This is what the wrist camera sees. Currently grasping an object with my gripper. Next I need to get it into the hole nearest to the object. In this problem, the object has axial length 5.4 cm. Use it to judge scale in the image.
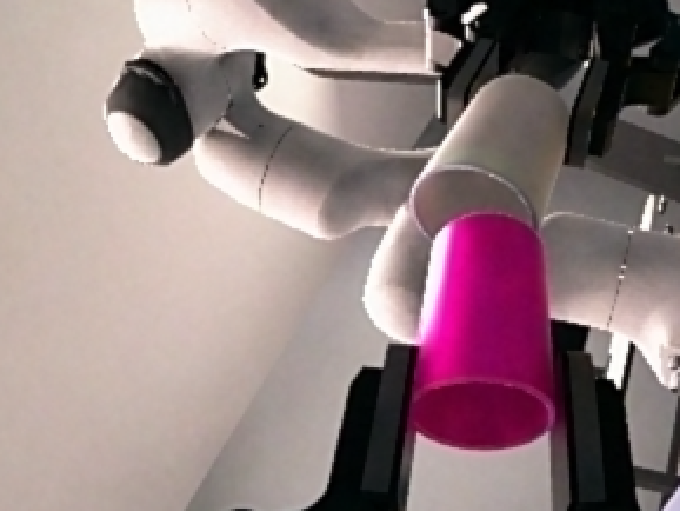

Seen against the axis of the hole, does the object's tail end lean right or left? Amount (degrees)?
right, 14.9°
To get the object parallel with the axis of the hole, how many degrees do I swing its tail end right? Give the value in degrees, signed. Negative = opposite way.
-14.9
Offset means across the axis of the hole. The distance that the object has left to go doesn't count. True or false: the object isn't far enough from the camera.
False
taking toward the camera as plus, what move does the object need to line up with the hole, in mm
+3.1 mm
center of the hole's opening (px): (472, 218)
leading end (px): (488, 245)
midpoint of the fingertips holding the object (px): (486, 395)
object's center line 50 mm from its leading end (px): (483, 409)
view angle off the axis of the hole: 45.5°
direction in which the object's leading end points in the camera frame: [0.07, -0.65, 0.75]
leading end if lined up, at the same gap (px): (468, 227)
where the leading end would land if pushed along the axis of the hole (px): (492, 235)
